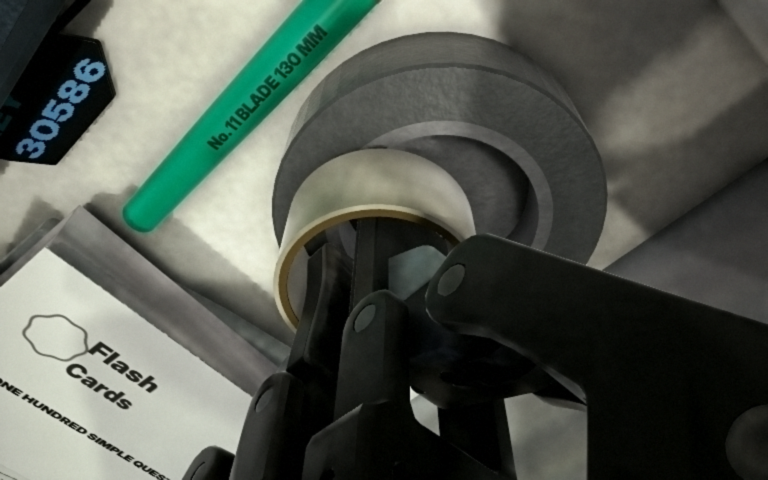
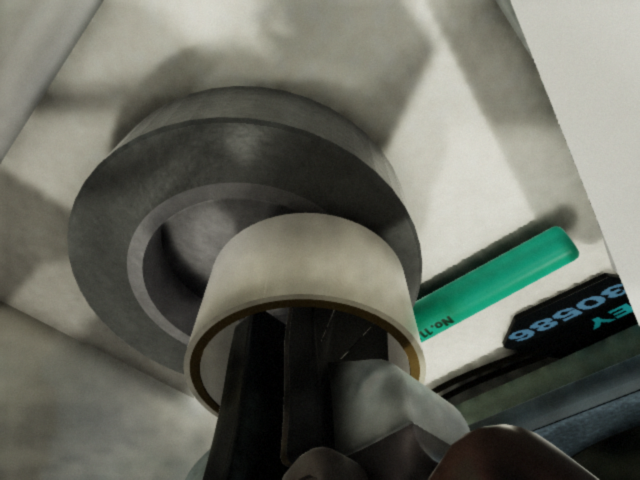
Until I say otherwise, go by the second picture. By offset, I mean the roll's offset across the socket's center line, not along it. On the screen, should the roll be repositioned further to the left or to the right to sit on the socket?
It should be repositioned further to the left.

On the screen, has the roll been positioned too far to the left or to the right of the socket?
It has been positioned too far to the right.

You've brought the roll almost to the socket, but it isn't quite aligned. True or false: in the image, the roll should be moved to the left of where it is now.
True
